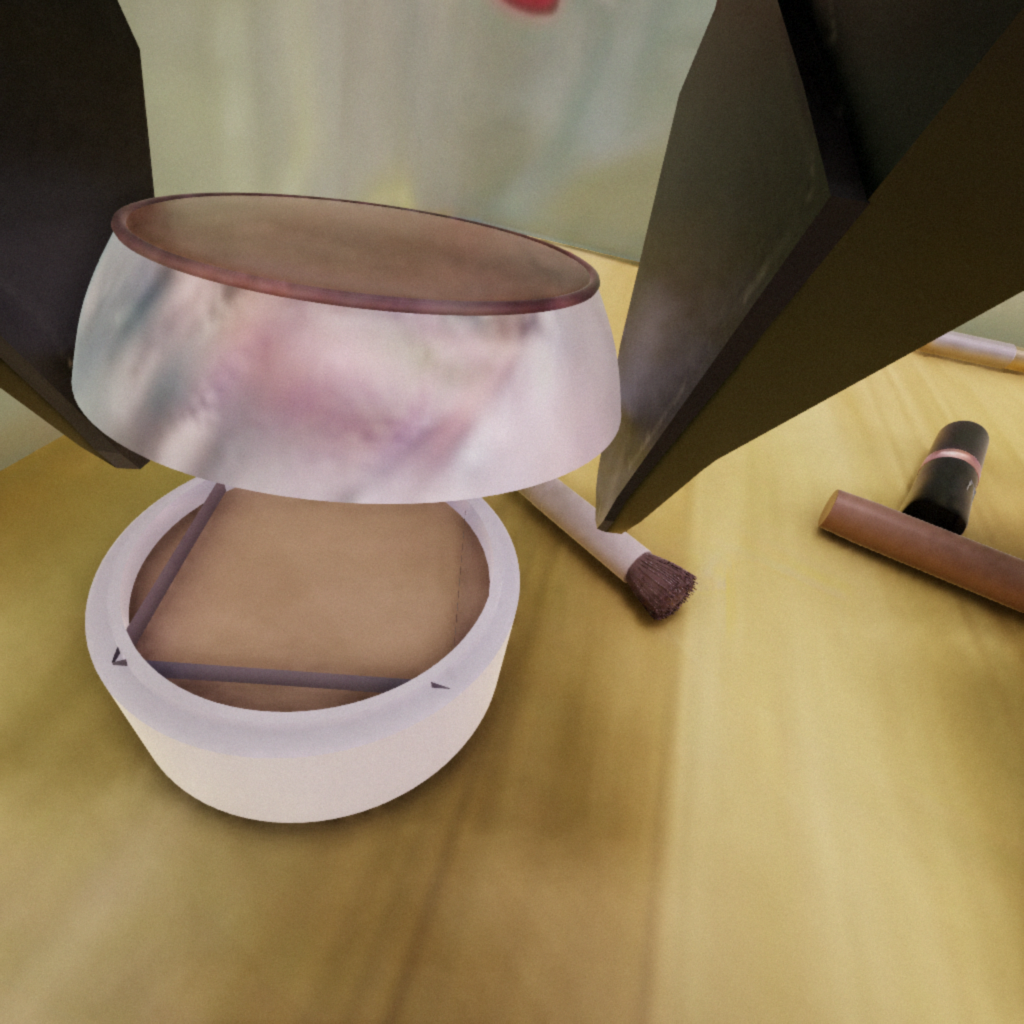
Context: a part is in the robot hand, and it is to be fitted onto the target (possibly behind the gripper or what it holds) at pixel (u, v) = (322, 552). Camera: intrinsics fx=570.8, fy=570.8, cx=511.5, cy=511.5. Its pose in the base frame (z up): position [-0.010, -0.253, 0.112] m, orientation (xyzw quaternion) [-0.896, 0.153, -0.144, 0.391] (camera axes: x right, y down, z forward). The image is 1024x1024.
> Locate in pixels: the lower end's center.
(377, 364)
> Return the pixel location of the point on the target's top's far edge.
(321, 444)
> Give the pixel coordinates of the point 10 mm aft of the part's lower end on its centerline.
(378, 297)
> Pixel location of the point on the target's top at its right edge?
(501, 539)
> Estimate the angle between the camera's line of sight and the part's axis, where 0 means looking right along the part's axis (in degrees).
69
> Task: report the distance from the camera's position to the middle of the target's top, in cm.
11.3 cm
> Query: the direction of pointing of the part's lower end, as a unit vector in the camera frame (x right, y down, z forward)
[-0.15, 0.82, 0.55]
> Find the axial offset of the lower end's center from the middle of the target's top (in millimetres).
37
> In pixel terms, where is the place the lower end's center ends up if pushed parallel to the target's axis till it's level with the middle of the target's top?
(380, 538)
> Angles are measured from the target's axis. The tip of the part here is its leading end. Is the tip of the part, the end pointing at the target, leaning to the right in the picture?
No
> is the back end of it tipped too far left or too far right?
right
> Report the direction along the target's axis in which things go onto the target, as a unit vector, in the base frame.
[0.00, 0.00, -1.00]
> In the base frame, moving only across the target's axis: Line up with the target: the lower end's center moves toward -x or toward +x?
-x
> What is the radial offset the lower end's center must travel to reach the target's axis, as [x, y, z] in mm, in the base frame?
[-10.9, -0.9, 0.0]
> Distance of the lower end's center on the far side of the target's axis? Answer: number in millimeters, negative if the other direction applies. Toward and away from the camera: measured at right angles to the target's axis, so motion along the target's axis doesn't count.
3
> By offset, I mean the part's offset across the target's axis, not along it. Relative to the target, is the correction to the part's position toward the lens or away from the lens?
Toward the lens
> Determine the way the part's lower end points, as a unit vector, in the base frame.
[-0.06, -0.11, -0.99]
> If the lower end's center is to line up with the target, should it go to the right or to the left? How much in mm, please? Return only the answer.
11 mm left
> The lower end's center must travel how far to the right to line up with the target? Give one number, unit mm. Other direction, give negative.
-11
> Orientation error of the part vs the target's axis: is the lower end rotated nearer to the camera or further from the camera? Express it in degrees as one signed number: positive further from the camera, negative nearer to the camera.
-7
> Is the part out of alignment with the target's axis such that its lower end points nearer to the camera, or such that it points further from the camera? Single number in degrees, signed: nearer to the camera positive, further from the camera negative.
7
